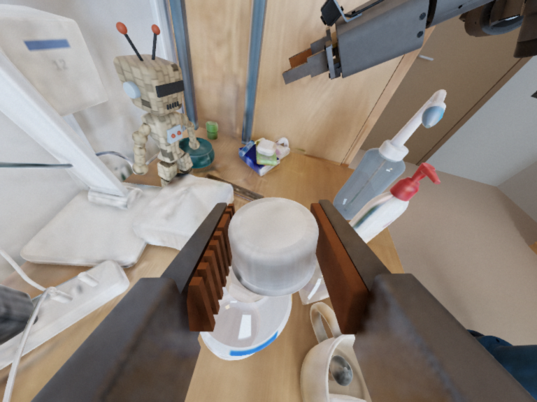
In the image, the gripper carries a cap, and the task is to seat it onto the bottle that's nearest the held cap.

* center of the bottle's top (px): (252, 266)
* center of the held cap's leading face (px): (273, 254)
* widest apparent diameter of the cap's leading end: 84 px
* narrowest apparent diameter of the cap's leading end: 73 px
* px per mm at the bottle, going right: 2.2
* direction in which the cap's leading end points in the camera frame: [0.02, 0.80, 0.61]
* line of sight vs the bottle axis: 23°
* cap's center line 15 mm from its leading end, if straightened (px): (283, 233)
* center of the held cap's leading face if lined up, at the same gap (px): (257, 247)
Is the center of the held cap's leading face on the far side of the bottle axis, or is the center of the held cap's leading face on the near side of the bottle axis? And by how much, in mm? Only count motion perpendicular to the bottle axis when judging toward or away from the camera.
near side, 1 mm
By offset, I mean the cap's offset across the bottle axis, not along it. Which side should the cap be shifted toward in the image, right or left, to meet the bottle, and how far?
Left, 6 mm
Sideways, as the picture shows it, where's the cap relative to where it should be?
Too far right
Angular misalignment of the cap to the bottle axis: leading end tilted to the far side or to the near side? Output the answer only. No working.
near side
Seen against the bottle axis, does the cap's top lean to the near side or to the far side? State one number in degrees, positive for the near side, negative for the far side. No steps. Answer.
-6
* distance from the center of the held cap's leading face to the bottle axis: 6 mm
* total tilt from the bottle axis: 16°
